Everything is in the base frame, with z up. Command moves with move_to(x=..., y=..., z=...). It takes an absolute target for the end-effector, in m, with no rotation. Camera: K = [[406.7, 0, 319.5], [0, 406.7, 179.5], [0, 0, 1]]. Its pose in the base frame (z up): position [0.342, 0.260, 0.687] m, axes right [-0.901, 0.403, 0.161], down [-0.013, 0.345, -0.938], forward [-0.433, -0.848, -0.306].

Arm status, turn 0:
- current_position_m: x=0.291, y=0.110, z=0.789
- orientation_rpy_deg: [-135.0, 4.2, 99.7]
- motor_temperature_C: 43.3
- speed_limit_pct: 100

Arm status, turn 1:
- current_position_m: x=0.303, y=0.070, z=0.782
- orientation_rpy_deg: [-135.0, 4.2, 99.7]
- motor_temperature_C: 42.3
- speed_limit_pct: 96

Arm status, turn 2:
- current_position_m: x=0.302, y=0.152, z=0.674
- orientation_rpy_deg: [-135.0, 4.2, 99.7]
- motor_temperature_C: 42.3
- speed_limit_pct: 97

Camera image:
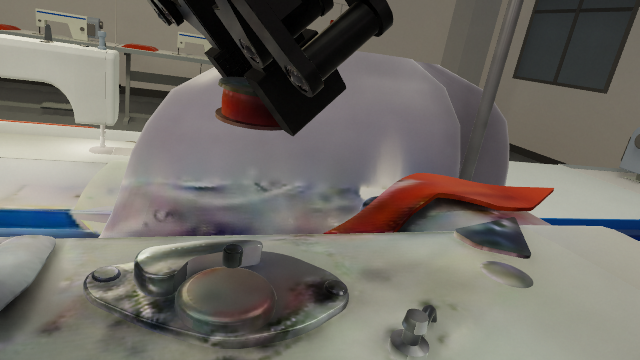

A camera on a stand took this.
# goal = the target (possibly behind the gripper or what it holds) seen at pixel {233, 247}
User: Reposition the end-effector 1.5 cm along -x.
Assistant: move_to(x=0.287, y=0.152, z=0.674)
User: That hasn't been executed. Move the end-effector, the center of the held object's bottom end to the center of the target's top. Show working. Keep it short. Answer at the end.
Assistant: Now at x=0.302, y=0.152, z=0.674
Move by x=0.004, y=0.008, z=-0.035
x: 0.302 + 0.004 = 0.306
y: 0.152 + 0.008 = 0.160
z: 0.674 - 0.035 = 0.639
So: move_to(x=0.306, y=0.160, z=0.639)
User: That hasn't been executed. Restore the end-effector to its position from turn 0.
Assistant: move_to(x=0.291, y=0.110, z=0.789)
